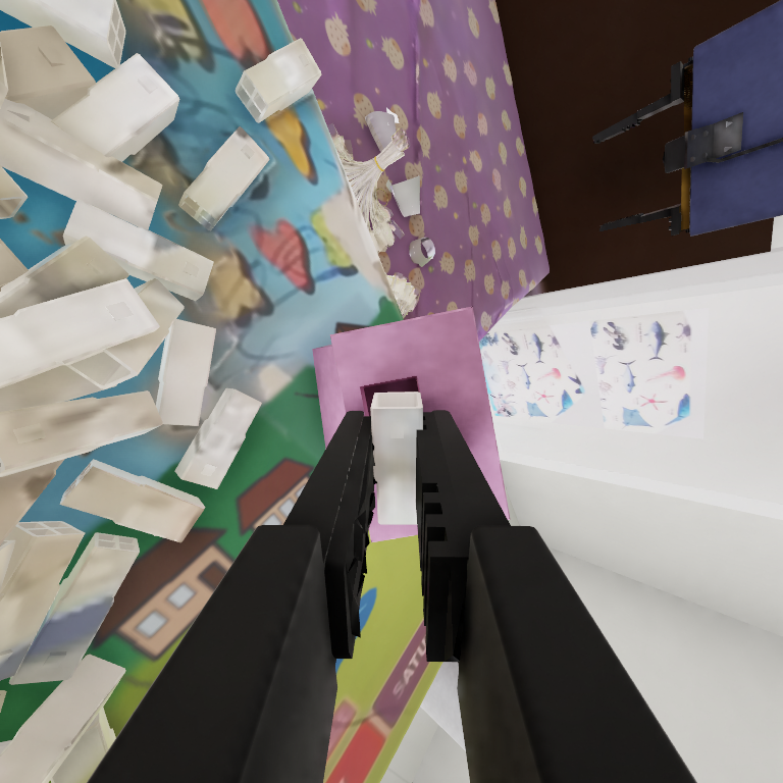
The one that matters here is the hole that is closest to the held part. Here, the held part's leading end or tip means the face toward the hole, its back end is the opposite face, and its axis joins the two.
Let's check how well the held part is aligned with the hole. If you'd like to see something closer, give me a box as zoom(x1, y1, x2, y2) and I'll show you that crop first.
zoom(280, 310, 520, 550)
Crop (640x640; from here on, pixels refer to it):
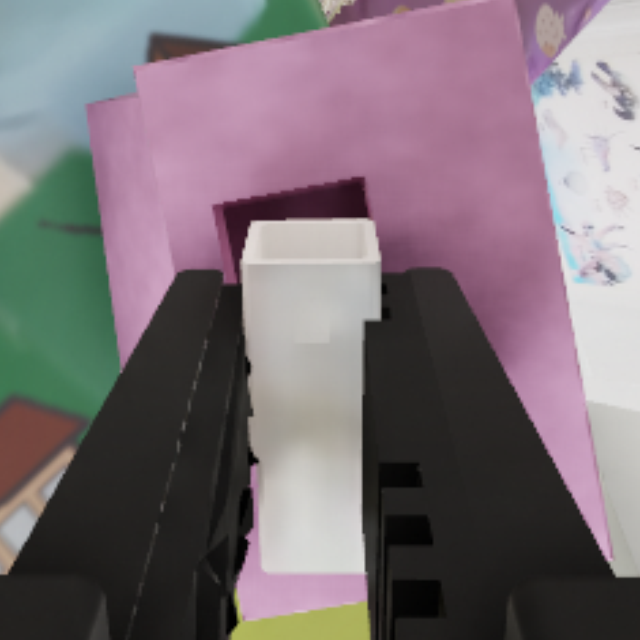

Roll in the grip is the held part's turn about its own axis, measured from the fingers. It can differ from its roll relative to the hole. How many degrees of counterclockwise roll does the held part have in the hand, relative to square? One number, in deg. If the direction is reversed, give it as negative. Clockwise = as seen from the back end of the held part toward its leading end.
1

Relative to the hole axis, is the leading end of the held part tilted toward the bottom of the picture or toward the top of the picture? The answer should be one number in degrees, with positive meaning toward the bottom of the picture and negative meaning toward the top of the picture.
-15

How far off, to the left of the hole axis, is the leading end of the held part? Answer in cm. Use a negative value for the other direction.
0.0

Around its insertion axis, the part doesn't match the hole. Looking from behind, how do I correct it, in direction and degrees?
Counter-clockwise by 10°

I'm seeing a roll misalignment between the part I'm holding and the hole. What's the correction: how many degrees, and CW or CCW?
10° CCW

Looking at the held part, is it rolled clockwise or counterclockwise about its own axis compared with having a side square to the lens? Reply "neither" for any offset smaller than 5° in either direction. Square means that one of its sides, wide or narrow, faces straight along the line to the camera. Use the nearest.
neither

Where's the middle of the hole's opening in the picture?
[319, 357]

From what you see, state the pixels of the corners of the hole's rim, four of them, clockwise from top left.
[211, 205], [364, 175], [426, 509], [276, 535]

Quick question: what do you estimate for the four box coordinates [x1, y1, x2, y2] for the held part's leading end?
[251, 218, 372, 499]

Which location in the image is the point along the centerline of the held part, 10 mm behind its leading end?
[314, 433]

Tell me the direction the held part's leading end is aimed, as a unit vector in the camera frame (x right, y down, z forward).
[0.03, -0.31, 0.95]

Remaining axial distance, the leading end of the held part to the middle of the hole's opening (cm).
Hard to tell from nearly end-on: probably 0 to 0.9 cm. A look from the side would help.

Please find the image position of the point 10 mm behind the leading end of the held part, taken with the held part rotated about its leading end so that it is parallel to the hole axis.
[312, 399]

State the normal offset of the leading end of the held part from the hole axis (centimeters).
0.0

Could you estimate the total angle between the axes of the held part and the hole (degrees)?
15
